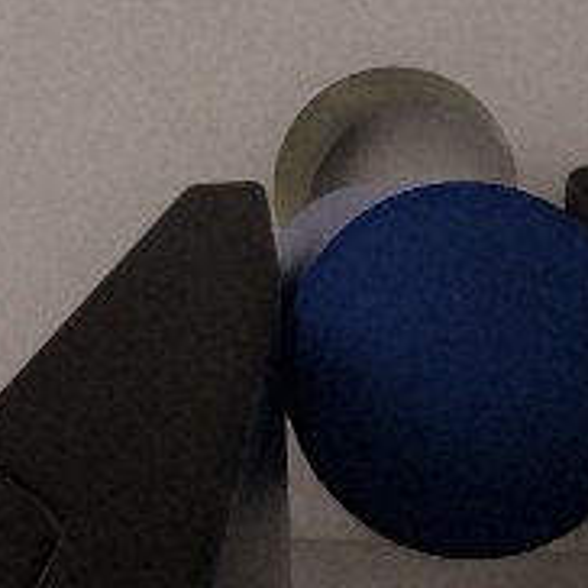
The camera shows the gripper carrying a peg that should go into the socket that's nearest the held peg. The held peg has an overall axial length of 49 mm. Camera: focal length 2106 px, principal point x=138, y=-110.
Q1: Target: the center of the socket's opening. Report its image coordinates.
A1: x=393, y=185
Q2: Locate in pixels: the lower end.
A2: x=378, y=305
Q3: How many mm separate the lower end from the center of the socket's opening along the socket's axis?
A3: Can't tell exactly when looking along the axis: about 0 to 16 mm. A look from the side would help.
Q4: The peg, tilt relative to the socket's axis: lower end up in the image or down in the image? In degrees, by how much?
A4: 10 degrees up
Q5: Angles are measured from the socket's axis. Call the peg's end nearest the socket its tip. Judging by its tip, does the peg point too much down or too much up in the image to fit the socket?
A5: up
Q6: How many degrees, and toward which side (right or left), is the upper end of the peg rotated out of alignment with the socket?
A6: 12° to the right
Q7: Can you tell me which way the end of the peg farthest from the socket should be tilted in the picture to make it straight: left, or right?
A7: Left
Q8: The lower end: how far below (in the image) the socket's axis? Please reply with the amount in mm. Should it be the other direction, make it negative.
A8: 9.0
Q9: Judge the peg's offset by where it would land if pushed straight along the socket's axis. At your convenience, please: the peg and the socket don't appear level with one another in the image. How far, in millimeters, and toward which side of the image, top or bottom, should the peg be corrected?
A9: Toward the top, 9.0 mm
